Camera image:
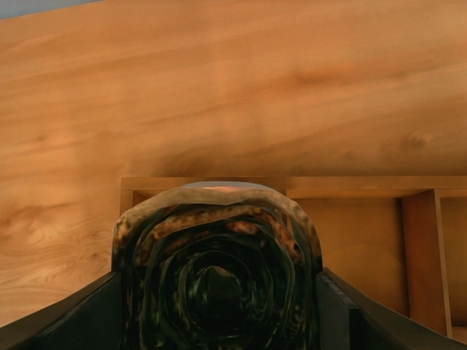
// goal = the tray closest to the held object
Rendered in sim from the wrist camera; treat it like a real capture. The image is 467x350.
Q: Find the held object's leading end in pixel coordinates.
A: [226, 259]
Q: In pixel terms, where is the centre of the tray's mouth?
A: [206, 265]
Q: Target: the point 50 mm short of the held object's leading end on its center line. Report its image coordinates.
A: [221, 294]
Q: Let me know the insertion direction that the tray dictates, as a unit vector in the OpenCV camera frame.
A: [0.02, 0.17, 0.99]
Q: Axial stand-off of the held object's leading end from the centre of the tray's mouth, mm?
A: Hard to tell from nearly end-on: about 0 to 19 mm. A side view would help.
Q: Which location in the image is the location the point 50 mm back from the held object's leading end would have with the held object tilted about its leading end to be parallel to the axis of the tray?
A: [222, 264]
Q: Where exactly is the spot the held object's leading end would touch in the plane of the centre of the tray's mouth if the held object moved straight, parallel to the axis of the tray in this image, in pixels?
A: [227, 258]
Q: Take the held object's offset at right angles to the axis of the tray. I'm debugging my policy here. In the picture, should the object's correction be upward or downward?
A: Downward
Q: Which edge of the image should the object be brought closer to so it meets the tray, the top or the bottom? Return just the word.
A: bottom
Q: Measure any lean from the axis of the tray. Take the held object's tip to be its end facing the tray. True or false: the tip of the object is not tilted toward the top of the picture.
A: False
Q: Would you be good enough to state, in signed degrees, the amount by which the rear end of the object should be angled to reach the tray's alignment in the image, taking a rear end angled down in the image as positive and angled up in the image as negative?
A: -13°
